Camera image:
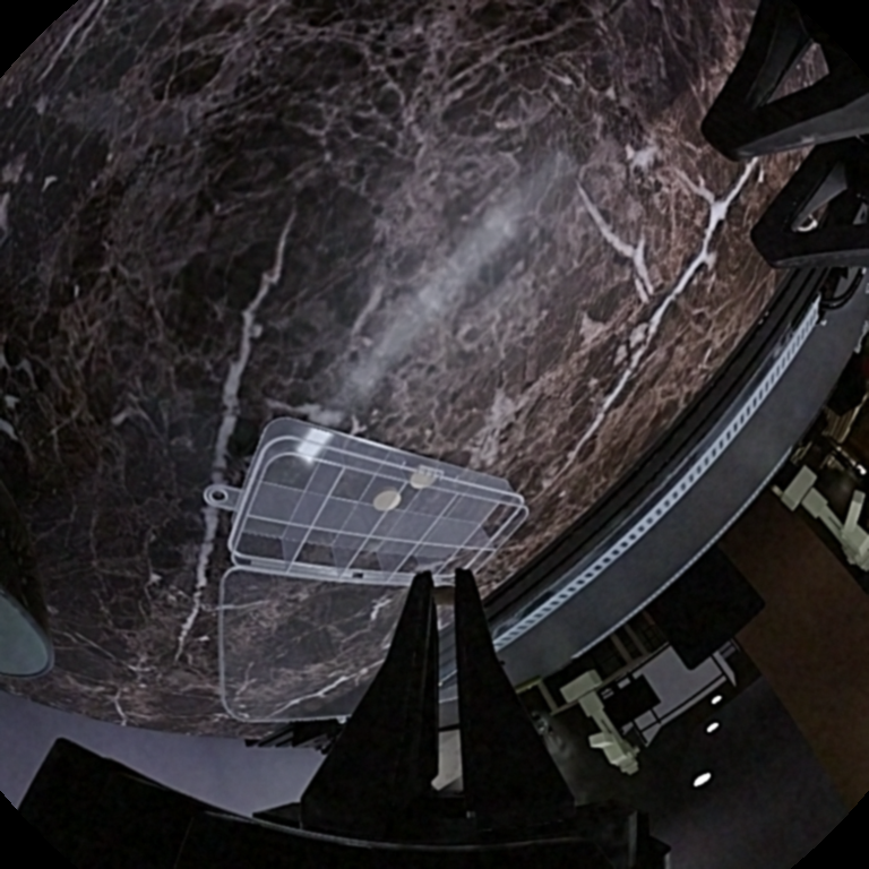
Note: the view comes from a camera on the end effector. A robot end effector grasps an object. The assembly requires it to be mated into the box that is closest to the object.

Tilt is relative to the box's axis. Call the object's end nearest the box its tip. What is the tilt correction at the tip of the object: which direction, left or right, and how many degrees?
Left, 22°
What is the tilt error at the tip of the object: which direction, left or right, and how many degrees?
Right, 22°
